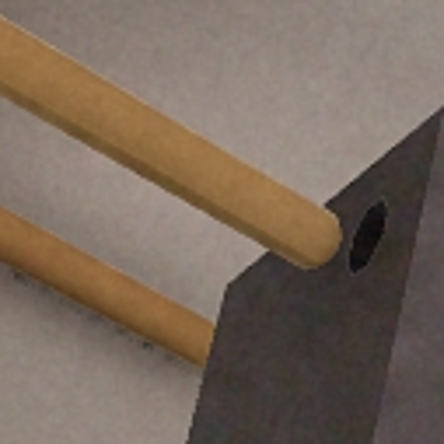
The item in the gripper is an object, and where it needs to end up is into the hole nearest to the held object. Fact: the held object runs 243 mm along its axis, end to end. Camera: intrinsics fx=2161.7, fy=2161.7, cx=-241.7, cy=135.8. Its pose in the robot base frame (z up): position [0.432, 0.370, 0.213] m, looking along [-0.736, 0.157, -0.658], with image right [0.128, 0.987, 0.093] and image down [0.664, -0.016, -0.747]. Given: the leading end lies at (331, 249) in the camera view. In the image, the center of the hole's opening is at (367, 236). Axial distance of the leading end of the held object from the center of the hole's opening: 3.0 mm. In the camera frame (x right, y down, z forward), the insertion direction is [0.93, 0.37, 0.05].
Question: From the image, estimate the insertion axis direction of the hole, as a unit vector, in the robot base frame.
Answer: [0.33, 0.92, -0.22]

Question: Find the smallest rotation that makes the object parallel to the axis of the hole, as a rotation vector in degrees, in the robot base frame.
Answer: [6, -1, 6]

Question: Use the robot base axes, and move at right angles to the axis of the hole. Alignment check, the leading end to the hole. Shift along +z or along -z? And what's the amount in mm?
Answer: 0.0 mm

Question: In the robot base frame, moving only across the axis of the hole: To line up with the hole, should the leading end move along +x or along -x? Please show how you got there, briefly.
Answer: Move toward the bottom of the picture ≈ -1.9 mm, along [0.53, -0.37, -0.76]
Move to the far side ≈ 2.4 mm, along [-0.78, 0.14, -0.61]
x: -1.9 × 0.53 + 2.4 × -0.78 = -2.9 mm
=> -x

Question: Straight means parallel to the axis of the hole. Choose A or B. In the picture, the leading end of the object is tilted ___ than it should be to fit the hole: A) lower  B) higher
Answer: A

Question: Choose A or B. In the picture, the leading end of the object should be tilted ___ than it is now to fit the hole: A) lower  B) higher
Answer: B

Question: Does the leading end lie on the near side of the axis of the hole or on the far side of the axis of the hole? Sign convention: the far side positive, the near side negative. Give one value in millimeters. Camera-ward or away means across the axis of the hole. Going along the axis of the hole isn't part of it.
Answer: -2.4

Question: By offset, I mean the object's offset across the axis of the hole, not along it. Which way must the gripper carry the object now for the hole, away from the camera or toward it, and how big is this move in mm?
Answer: Away from the camera, 2.4 mm.

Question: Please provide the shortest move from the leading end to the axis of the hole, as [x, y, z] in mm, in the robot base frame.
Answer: [-2.9, 1.0, 0.0]

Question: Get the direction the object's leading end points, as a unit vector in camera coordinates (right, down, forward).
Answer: [0.86, 0.50, 0.04]

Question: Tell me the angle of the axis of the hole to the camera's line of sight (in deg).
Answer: 72

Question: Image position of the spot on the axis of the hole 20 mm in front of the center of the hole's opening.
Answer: (131, 141)

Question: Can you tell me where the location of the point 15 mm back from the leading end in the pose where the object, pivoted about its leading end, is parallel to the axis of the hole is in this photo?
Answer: (152, 176)
